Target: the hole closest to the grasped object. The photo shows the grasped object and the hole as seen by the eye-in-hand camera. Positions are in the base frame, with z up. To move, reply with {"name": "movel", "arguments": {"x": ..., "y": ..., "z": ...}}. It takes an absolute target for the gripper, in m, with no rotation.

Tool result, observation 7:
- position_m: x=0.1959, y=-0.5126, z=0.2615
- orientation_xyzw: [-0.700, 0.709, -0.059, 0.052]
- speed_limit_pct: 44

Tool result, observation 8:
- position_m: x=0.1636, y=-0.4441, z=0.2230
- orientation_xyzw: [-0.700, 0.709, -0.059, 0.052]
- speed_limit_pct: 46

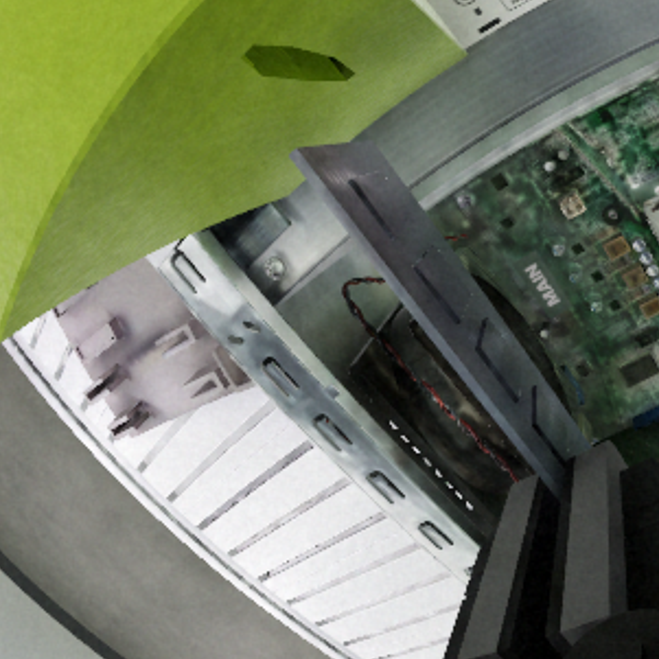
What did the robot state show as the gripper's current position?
x=0.1636, y=-0.4441, z=0.2230
